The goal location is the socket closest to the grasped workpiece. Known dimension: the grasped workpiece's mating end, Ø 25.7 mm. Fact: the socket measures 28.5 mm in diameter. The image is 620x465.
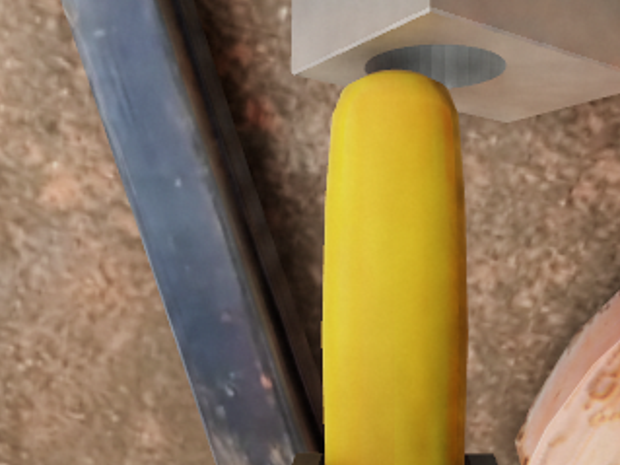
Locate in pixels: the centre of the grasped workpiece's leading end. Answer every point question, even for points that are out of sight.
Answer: [395, 81]
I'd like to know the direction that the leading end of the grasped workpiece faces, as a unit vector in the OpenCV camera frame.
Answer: [0.01, -0.99, 0.11]
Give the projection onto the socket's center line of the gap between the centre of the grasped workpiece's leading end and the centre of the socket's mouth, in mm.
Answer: 4 mm
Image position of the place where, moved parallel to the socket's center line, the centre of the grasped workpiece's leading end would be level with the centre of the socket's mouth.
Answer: [395, 63]
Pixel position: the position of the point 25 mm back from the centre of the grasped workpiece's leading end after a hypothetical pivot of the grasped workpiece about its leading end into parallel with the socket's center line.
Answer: [394, 206]
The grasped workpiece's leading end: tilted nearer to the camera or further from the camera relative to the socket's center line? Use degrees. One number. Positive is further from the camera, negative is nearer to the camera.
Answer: 4
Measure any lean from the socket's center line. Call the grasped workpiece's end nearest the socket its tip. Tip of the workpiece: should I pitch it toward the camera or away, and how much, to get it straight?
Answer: Toward, 4°
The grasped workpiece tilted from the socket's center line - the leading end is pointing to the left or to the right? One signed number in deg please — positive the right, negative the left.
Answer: 0
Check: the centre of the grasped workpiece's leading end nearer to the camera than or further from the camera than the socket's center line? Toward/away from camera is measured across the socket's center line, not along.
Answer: nearer
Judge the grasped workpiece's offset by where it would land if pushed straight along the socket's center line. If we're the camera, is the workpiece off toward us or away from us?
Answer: toward us
